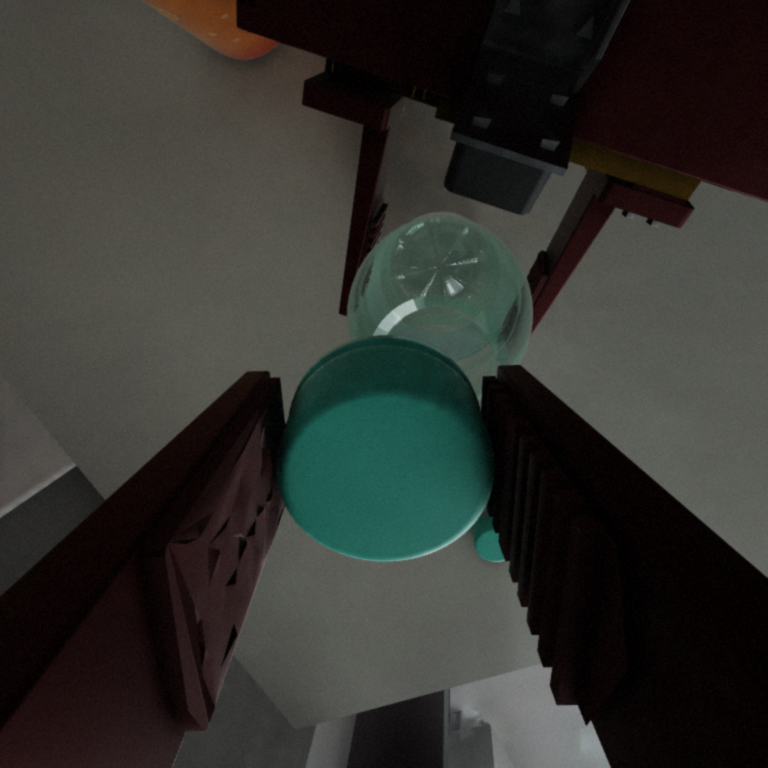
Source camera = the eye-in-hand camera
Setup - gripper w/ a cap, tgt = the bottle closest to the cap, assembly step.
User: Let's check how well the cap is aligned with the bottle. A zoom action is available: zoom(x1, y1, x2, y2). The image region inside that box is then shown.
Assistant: zoom(150, 210, 570, 630)
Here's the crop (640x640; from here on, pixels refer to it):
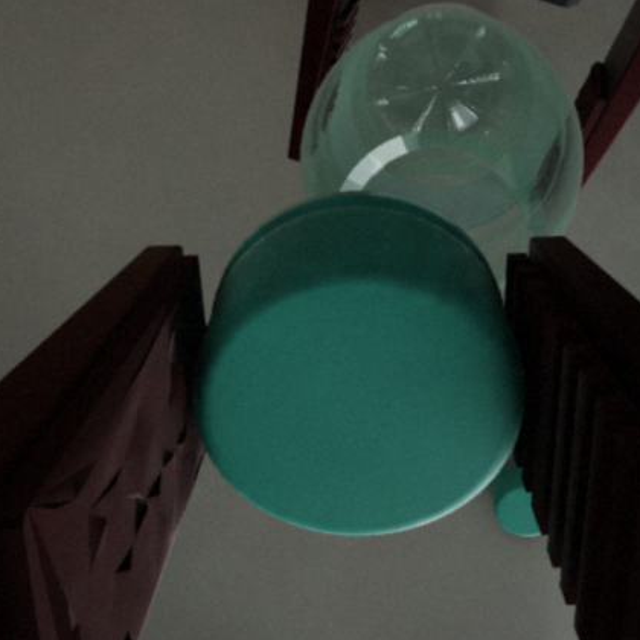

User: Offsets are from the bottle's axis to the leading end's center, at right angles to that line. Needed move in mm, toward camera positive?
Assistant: 1.2 mm

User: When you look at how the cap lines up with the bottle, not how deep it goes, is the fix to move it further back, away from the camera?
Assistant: No

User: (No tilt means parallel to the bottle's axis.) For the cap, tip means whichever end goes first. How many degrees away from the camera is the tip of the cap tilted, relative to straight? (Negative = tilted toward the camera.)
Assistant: -3°

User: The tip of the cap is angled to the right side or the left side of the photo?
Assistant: It is angled to the left side.

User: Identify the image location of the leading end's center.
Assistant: (358, 325)

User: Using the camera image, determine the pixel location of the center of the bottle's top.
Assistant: (436, 237)

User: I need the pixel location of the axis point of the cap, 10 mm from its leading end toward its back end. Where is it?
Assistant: (359, 374)

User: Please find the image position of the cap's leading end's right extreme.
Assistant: (498, 338)

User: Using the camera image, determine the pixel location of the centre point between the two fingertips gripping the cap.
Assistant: (358, 335)

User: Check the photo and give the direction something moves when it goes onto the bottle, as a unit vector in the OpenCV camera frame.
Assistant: [0.12, -0.36, 0.93]

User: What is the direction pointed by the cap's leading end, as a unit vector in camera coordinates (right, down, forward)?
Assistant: [-0.01, -0.43, 0.90]

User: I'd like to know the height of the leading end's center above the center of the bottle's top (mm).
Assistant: 32.2

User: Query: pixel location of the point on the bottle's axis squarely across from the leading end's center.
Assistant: (432, 328)

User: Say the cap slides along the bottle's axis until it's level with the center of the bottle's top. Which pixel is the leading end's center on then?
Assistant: (381, 236)
